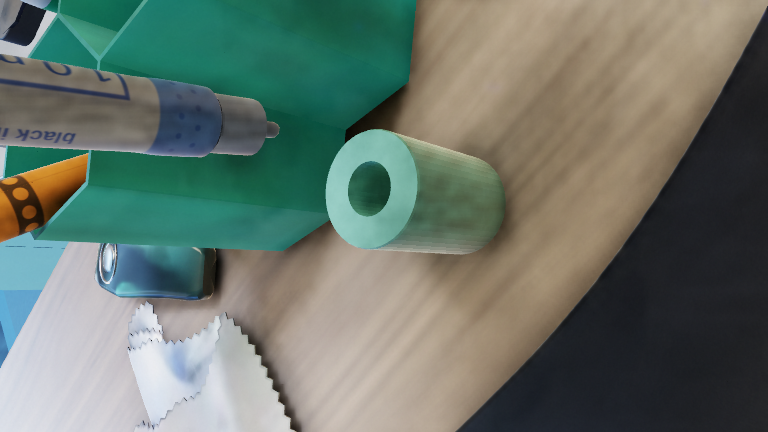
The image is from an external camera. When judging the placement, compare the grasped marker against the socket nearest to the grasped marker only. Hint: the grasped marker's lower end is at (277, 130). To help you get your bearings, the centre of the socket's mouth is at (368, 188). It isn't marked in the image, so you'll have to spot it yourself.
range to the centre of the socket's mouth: 14.6 cm
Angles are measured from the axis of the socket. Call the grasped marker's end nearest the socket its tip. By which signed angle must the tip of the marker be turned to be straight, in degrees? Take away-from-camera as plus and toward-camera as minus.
+2°
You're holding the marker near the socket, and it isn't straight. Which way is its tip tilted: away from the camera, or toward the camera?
toward
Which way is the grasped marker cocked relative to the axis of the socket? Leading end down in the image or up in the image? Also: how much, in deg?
6° up
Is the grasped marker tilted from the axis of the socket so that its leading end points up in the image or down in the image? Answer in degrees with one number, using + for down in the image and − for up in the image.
-6
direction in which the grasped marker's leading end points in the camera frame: [0.67, -0.02, 0.74]
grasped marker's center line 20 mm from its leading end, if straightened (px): (186, 107)
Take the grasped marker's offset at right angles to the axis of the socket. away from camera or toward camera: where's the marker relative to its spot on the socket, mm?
toward camera, 3.7 mm
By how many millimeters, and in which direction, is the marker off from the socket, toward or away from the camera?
3.7 mm toward the camera
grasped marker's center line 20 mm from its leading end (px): (182, 119)
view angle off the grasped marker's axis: 52°
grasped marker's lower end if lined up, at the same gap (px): (257, 169)
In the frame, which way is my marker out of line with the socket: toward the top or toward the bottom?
top
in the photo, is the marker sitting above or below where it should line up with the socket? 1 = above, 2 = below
1
